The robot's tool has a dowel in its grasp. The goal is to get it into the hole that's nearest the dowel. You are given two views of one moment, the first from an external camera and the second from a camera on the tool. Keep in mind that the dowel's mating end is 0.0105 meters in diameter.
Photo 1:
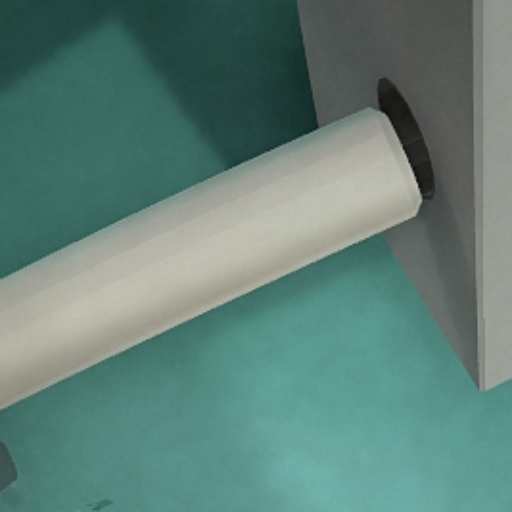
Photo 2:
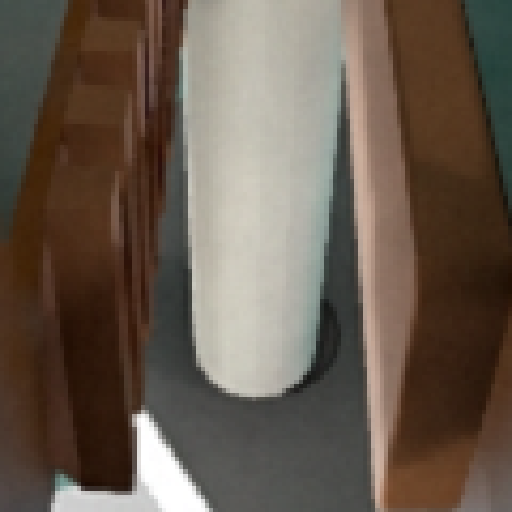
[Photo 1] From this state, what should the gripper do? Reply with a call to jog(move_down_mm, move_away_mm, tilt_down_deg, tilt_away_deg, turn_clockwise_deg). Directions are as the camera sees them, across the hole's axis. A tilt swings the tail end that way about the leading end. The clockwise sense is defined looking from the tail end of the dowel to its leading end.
jog(-1.4, 2.6, -1, -9, 0)
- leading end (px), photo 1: (402, 156)
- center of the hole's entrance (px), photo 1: (405, 139)
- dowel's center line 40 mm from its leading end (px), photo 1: (10, 339)
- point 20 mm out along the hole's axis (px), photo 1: (204, 224)
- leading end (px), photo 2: (255, 351)
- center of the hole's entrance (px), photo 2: (273, 334)
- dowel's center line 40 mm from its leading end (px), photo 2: (264, 40)
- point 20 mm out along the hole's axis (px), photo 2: (280, 240)
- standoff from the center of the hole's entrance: 1.5 mm
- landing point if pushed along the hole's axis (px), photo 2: (254, 357)
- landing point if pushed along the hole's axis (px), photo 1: (417, 150)
